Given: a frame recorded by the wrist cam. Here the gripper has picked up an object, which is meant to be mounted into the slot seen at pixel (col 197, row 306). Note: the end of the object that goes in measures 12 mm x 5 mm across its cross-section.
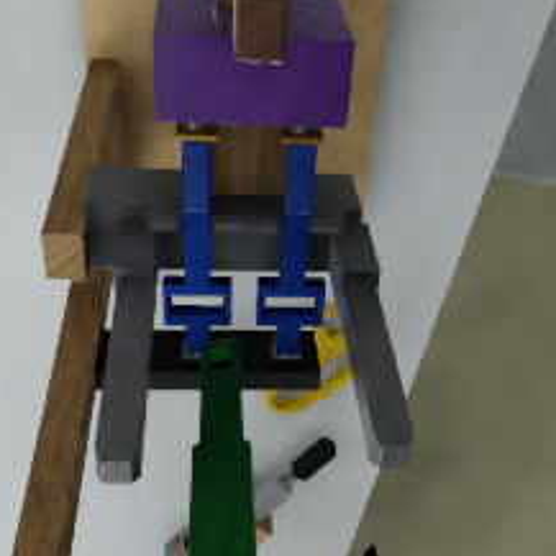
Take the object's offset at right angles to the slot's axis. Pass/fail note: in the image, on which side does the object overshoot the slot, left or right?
Right
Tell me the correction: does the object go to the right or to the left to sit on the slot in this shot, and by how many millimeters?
To the left, 7.6 millimeters
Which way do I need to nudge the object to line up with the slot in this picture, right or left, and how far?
Left, 7.6 mm
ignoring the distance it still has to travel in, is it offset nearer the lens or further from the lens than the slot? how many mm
further from the lens, 11.7 mm
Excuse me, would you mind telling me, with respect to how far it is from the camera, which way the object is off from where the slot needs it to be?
Too far from the camera
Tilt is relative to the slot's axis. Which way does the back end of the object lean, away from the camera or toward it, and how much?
Toward the camera, 5.7 degrees.
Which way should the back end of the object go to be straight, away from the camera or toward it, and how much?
Away from the camera, 5.7 degrees.
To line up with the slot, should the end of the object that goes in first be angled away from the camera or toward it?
toward
